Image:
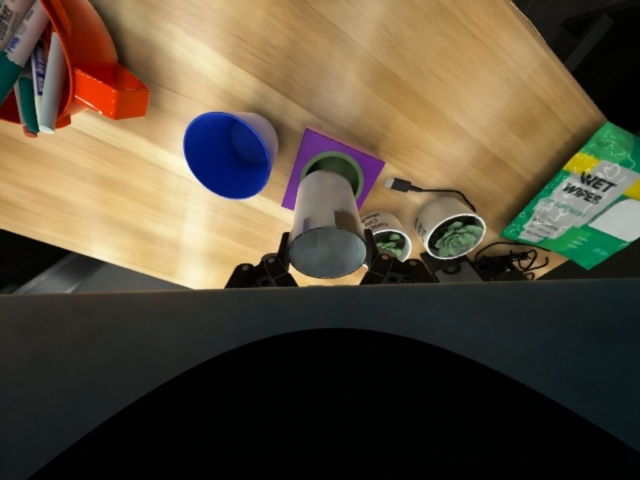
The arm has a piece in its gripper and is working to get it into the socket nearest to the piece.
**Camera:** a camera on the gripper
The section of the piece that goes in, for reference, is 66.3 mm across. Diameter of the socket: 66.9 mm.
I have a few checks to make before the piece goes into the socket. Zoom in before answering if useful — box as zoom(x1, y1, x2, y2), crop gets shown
zoom(260, 120, 420, 280)
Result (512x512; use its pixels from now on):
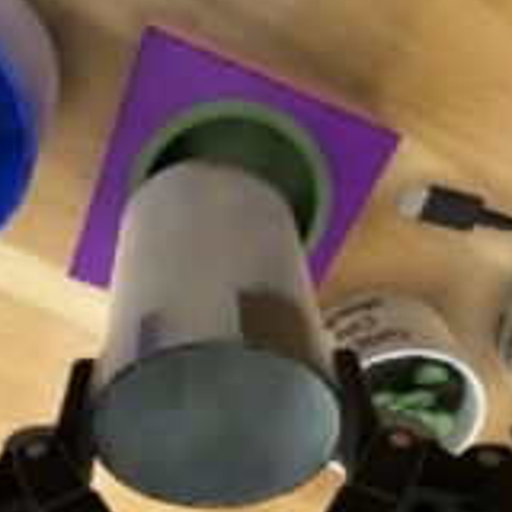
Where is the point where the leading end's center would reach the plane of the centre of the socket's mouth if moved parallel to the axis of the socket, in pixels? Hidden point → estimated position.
(206, 224)
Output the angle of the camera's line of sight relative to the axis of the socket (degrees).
21°
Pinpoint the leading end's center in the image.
(207, 235)
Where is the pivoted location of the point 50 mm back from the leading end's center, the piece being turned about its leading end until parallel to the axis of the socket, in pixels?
(210, 299)
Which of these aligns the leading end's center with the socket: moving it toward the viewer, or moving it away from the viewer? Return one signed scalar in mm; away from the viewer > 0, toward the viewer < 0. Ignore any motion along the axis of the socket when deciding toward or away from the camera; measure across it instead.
-6
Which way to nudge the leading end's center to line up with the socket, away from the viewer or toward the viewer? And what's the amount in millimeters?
Toward, 6 mm
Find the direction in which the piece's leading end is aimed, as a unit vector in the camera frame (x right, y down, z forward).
[-0.01, -0.72, 0.70]
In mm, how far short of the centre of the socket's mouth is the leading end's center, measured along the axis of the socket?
Can't tell exactly from this far: about 0 to 21 mm. A closer look would help.
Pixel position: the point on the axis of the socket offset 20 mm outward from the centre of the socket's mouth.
(231, 228)
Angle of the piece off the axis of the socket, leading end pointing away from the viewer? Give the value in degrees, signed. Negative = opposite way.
-10
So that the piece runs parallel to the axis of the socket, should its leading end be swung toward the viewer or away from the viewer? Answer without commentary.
Away
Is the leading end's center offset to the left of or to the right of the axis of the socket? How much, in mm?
Left, 9 mm
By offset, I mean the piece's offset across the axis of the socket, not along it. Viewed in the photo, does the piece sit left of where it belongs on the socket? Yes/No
Yes
